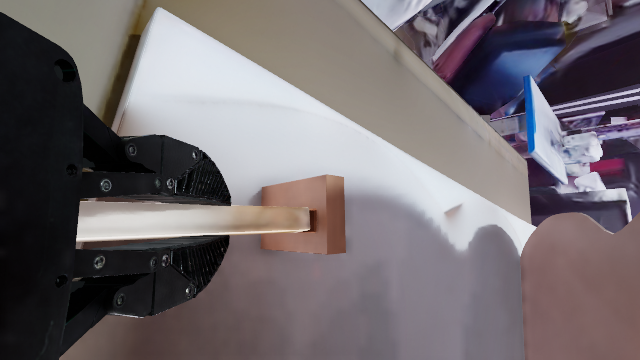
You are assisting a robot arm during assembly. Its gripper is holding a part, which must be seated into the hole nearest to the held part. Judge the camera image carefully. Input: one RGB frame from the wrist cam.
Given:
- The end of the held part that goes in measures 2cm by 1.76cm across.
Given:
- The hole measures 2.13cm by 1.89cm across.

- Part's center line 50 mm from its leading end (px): (245, 220)
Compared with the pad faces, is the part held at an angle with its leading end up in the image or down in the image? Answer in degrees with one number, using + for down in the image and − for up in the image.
1
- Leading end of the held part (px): (302, 220)
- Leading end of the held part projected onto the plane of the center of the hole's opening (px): (306, 220)
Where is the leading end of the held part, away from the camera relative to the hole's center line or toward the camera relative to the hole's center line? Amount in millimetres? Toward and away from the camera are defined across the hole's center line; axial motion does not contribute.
Away, 2.4 mm
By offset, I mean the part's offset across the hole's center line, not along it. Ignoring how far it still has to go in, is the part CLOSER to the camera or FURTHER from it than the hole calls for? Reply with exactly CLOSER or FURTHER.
FURTHER
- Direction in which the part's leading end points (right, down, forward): [0.76, 0.08, 0.65]
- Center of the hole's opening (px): (307, 220)
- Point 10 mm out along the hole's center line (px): (298, 220)
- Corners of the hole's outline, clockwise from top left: (299, 209), (316, 208), (316, 232), (299, 232)
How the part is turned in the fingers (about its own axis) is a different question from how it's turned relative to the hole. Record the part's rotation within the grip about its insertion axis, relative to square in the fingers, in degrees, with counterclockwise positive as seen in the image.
+8°
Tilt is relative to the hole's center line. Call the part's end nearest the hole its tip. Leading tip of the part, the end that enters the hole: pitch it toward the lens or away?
Away
